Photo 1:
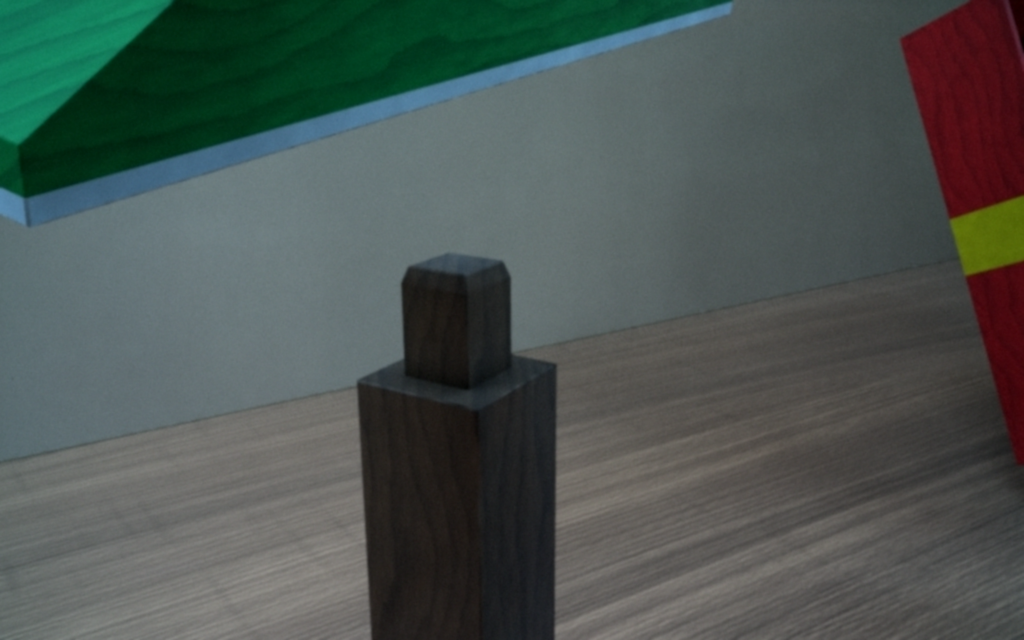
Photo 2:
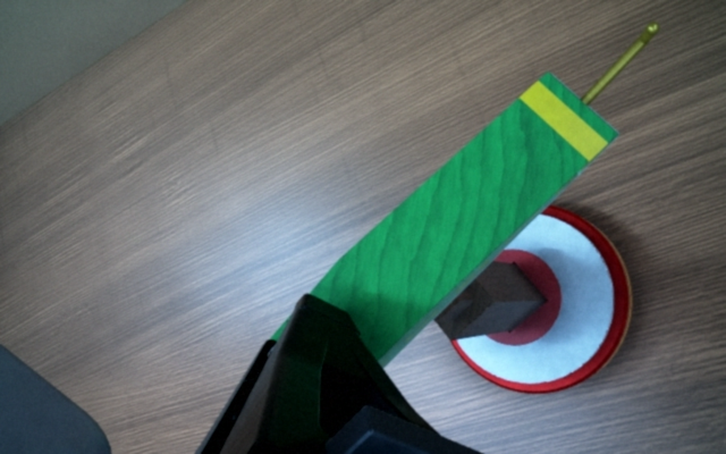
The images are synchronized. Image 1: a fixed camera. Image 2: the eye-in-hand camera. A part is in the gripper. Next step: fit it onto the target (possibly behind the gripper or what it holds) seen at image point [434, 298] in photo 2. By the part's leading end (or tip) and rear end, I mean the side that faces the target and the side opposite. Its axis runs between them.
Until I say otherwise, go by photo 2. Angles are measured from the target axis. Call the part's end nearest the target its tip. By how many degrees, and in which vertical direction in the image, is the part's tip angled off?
13° up
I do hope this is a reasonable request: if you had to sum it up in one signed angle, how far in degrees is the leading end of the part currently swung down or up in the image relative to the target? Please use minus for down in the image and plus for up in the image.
+13°
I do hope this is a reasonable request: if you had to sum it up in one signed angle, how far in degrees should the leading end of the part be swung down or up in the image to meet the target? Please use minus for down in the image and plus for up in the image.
-13°
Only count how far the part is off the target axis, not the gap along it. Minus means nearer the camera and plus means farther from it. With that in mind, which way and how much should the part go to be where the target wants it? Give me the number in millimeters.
+1.7 mm
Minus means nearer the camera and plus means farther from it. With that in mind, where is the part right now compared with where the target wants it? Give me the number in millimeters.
-1.7 mm
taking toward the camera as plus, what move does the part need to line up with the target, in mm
-1.7 mm
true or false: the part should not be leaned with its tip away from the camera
true
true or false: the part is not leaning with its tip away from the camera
false
